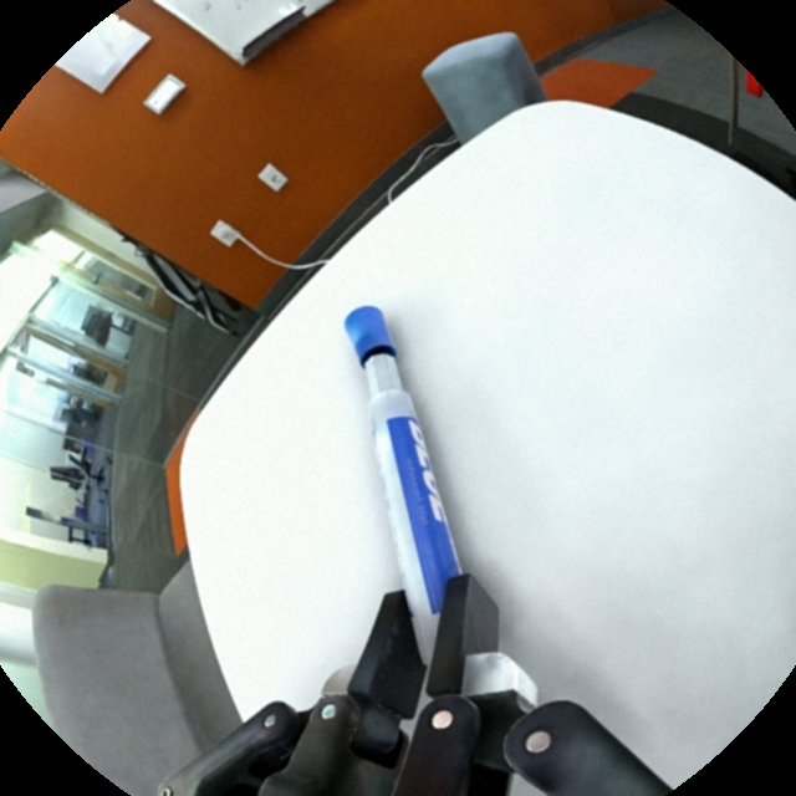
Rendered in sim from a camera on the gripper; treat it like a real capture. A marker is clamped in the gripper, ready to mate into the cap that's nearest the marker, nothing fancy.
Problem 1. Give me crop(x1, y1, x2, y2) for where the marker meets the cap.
crop(310, 320, 460, 470)
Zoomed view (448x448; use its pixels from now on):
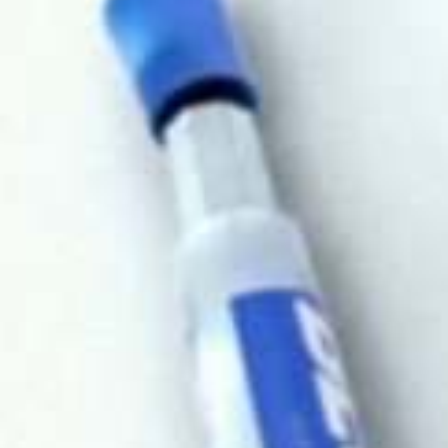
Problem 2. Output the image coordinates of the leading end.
[209, 133]
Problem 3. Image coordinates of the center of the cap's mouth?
[204, 114]
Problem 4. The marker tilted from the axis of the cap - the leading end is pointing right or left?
Right
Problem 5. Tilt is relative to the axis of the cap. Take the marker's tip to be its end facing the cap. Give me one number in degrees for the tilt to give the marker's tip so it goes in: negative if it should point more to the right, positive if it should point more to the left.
+6°
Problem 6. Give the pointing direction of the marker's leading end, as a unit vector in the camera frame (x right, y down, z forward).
[-0.21, -0.81, 0.54]
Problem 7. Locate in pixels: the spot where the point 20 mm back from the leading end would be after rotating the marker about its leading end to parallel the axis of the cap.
[254, 248]
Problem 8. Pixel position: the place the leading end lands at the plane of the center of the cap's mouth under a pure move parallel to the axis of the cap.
[205, 122]
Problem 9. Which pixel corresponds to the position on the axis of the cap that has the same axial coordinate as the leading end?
[208, 126]
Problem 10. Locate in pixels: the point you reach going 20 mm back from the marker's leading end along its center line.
[238, 252]
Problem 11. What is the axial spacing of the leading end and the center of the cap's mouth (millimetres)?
2.1
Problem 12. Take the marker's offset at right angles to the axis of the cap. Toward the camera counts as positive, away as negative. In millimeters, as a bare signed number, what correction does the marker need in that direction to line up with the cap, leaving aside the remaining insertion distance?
1.5
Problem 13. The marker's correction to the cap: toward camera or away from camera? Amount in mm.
Toward camera, 1.5 mm.
